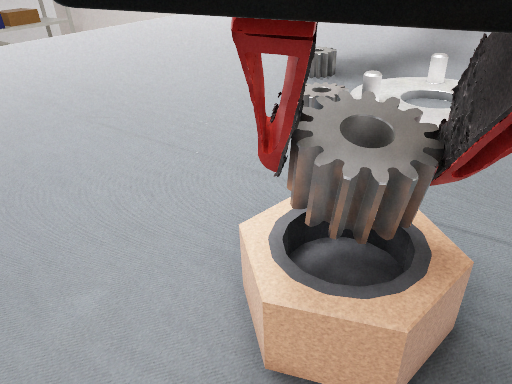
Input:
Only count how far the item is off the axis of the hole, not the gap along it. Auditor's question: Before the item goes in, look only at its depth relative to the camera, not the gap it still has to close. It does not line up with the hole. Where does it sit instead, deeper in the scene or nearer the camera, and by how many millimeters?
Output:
Deeper in the scene, 2.7 mm
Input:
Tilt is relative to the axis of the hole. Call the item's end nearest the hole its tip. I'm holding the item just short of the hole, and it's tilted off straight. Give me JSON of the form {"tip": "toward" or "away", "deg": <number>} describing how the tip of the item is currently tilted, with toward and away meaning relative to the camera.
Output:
{"tip": "away", "deg": 15}
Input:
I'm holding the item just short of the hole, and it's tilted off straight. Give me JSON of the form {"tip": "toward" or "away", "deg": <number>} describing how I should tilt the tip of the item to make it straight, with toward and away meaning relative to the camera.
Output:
{"tip": "toward", "deg": 15}
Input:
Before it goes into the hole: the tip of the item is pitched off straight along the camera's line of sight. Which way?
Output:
Away from the lens
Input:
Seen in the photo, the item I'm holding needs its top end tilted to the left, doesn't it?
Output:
Yes
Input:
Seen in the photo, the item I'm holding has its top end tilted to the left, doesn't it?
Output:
No
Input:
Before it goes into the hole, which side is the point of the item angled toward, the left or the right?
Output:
It's angled toward the left.
